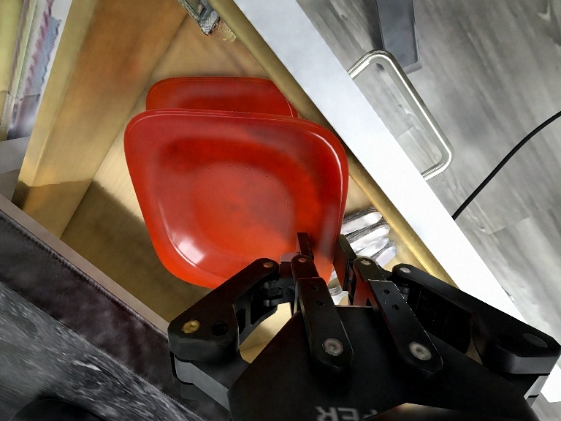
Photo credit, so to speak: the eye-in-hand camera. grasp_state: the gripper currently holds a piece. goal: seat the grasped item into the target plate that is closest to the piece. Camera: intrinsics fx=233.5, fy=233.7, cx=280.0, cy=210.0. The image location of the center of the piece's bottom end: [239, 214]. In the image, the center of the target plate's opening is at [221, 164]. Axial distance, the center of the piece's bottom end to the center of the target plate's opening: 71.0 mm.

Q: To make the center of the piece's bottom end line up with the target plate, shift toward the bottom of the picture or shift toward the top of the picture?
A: Up
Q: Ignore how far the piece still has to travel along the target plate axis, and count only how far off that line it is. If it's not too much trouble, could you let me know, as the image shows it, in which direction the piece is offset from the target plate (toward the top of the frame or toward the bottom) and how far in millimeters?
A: Toward the bottom of the frame, 13.6 mm
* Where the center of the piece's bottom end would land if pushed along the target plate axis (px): [264, 180]
